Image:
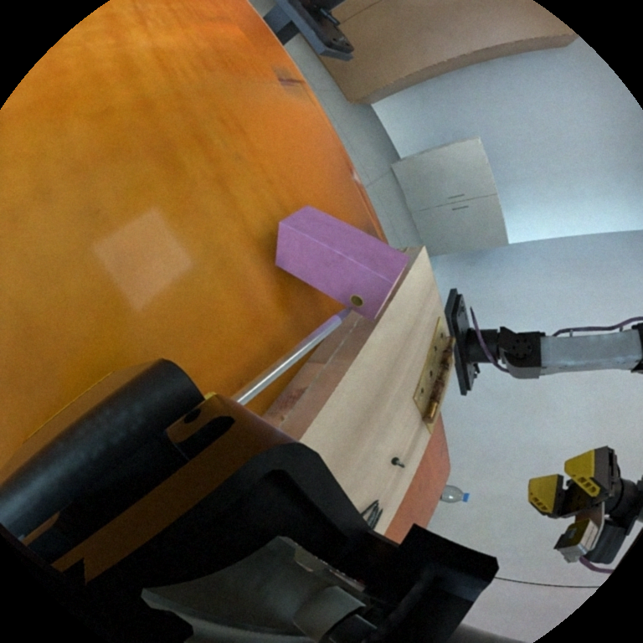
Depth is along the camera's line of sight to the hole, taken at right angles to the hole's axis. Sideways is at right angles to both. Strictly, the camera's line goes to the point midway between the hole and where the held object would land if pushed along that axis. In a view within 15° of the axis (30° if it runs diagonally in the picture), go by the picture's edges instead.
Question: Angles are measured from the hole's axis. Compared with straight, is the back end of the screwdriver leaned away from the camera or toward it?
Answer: Toward the camera
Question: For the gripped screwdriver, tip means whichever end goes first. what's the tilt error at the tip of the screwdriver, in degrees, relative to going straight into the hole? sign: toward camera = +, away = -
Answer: -2°
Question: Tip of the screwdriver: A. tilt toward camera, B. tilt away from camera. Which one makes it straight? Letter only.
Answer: A
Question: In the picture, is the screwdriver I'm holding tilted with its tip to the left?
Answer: No
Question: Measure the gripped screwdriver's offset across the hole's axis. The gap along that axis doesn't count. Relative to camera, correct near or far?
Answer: Near
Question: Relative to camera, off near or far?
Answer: Far
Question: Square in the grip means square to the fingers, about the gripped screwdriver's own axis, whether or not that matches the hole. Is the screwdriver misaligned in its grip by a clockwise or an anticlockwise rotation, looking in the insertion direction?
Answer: Anticlockwise
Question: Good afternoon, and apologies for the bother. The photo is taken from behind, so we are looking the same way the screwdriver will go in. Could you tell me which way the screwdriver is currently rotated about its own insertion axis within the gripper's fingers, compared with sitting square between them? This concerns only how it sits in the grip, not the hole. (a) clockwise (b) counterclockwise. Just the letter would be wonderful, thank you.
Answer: b
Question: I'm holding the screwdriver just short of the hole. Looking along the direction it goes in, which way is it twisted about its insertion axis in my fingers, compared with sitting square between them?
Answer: Counterclockwise
